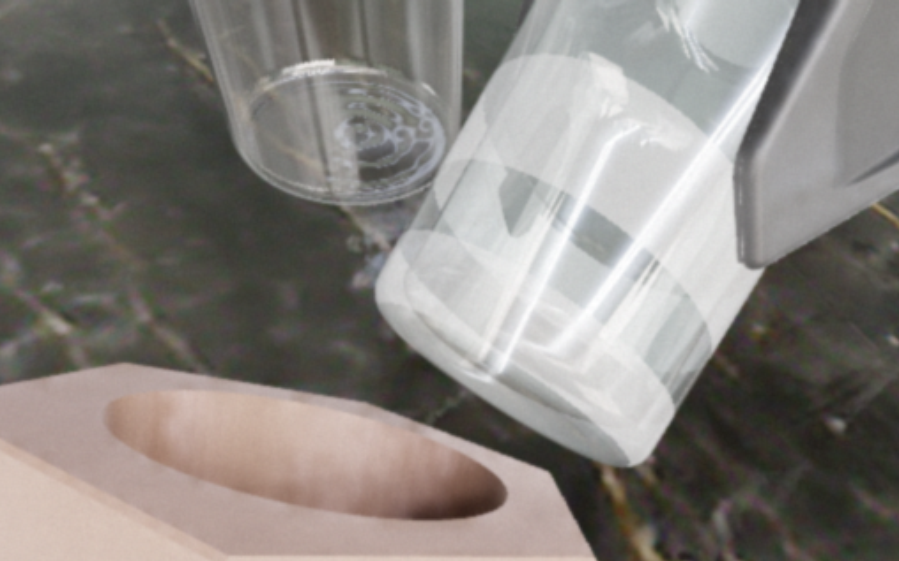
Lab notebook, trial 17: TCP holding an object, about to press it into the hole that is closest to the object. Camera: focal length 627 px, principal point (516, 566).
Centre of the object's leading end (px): (504, 395)
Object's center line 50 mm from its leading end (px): (694, 74)
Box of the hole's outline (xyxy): [101, 390, 507, 519]
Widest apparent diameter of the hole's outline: 413 px
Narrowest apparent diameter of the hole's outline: 101 px
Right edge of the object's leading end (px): (624, 474)
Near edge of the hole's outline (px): (280, 501)
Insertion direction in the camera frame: [-0.27, 0.90, 0.35]
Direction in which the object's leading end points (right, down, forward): [-0.52, 0.85, 0.07]
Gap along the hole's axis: 10 mm
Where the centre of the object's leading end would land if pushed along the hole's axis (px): (486, 460)
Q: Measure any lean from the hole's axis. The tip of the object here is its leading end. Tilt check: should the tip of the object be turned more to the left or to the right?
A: right
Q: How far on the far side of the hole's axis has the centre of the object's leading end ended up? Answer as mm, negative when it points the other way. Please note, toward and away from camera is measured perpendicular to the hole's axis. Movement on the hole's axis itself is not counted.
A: 14
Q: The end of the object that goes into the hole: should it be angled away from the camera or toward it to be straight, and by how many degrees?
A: Away from the camera, 13°
